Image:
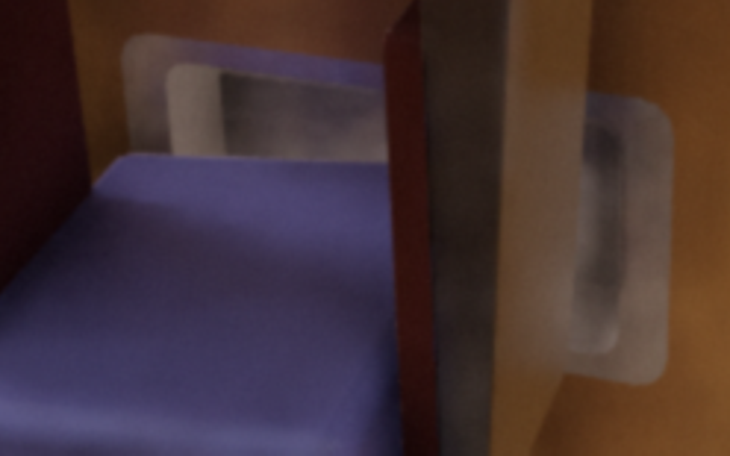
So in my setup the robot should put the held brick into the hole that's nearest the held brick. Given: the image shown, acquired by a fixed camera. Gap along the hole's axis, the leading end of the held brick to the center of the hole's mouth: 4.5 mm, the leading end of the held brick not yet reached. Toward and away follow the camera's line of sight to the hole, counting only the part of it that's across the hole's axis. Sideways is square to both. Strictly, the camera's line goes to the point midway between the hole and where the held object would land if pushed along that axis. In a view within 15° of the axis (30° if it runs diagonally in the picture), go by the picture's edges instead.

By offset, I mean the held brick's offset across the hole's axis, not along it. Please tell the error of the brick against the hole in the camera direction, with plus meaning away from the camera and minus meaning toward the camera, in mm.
+4.2 mm
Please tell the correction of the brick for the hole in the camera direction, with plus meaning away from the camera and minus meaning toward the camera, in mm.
-4.2 mm
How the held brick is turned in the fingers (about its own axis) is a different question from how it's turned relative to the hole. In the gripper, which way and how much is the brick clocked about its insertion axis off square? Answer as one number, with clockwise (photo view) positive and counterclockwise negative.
-8°
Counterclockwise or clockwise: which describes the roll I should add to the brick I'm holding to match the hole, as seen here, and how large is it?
Clockwise, 7°.
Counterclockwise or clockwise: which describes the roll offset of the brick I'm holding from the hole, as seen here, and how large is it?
Counterclockwise, 7°.
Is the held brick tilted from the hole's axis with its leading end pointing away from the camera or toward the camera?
Toward
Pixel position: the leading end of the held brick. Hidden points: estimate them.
(323, 242)
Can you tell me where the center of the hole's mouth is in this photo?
(388, 207)
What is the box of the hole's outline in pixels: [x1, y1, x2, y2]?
[162, 59, 622, 359]
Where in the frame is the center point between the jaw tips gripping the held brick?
(239, 383)
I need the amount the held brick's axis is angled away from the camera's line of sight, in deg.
41
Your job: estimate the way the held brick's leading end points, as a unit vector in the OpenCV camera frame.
[0.33, -0.43, 0.84]
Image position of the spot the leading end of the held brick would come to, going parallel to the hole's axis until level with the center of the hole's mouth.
(341, 217)
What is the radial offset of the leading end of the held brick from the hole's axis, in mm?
5.2
